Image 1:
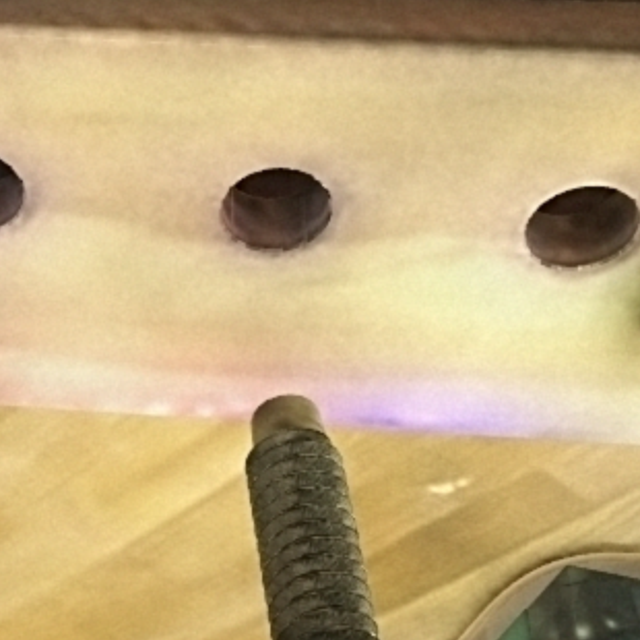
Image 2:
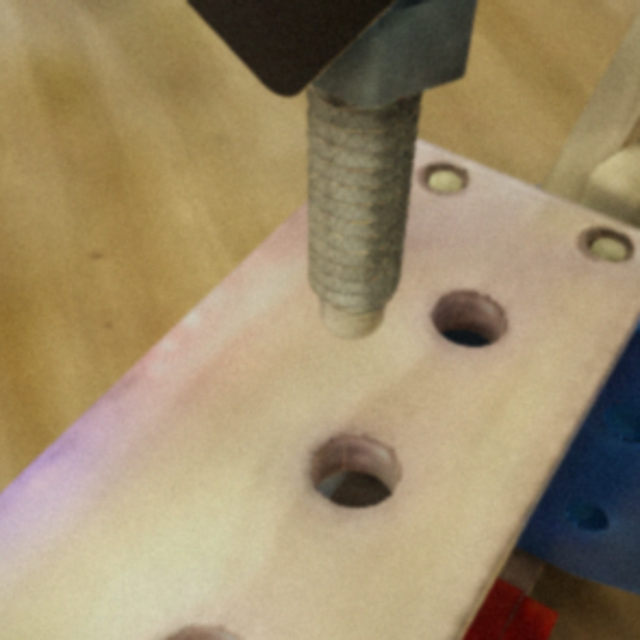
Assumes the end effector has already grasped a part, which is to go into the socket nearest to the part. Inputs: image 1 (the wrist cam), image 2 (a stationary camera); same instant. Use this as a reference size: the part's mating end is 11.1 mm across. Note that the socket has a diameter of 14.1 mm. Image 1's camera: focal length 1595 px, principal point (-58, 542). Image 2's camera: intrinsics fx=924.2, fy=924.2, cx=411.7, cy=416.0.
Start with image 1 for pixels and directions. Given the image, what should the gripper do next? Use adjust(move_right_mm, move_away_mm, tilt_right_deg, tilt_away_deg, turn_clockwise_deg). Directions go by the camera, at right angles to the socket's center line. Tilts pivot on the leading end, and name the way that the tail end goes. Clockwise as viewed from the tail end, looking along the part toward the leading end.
adjust(-0.3, -2.1, -6, 2, 0)
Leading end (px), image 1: (284, 415)
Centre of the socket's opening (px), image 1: (275, 211)
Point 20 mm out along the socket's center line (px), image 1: (279, 319)
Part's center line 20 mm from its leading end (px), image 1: (307, 543)
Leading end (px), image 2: (352, 316)
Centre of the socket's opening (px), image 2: (355, 469)
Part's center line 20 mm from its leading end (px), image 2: (358, 205)
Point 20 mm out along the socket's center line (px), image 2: (362, 388)
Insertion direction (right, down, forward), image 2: [-0.09, 0.62, 0.78]
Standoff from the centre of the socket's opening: 34.1 mm
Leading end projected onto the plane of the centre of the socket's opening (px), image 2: (343, 466)
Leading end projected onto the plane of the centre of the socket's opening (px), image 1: (277, 222)
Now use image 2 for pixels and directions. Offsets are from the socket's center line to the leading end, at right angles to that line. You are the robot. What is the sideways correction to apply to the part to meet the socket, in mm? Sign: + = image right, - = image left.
+2.0 mm
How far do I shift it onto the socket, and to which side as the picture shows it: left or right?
2.0 mm to the right
